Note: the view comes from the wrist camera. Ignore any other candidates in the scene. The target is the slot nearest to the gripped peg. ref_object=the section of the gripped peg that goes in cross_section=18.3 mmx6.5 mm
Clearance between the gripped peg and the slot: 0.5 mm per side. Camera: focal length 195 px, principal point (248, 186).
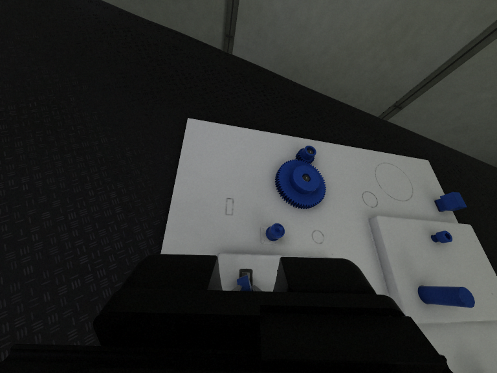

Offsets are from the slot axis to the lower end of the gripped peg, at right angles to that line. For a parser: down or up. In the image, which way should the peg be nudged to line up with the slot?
up
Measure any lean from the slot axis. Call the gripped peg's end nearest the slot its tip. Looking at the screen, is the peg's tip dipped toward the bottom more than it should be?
No
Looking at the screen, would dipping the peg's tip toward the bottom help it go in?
Yes
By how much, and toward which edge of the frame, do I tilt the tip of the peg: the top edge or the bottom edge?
14° toward the bottom edge
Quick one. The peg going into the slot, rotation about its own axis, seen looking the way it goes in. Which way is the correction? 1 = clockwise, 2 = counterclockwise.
1
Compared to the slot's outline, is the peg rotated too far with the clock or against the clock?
against
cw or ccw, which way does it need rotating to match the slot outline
cw
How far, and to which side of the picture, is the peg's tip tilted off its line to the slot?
13° to the right
